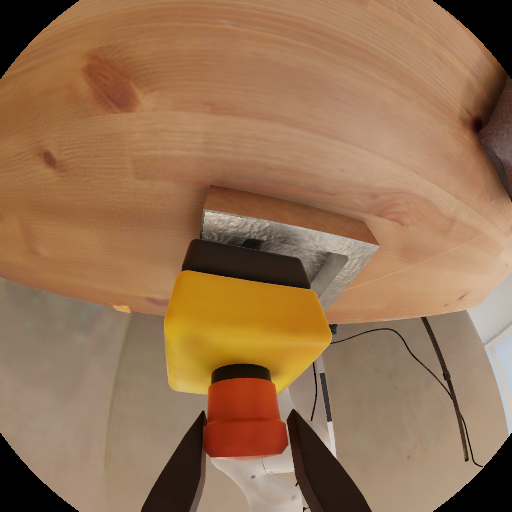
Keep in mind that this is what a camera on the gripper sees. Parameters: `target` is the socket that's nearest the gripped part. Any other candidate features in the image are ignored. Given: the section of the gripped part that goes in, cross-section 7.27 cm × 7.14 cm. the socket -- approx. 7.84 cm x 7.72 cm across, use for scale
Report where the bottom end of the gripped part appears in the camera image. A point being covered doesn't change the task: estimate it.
x=237, y=287
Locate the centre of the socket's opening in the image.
x=283, y=284
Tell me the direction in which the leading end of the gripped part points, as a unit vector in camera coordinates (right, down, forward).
[-0.06, -0.58, 0.81]
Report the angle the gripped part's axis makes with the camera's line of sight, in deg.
44
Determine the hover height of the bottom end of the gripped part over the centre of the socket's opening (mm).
7.1
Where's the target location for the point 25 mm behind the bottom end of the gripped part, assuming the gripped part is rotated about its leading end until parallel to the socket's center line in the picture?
x=237, y=318
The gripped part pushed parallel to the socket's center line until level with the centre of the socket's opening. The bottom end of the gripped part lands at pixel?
x=237, y=279
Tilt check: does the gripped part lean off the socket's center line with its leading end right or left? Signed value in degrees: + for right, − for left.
-1
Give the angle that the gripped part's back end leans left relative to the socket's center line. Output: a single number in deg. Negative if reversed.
-1
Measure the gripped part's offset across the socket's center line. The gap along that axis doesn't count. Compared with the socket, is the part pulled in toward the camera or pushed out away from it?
Pulled in
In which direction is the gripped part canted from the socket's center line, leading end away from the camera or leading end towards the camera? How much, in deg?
9° away
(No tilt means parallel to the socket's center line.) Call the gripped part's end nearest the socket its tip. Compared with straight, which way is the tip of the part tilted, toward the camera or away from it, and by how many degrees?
Away from the camera, 9°
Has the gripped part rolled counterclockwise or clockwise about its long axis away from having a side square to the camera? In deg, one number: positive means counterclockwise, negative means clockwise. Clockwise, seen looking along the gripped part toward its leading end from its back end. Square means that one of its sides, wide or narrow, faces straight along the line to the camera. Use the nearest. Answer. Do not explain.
-12
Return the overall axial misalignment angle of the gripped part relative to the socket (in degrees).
9
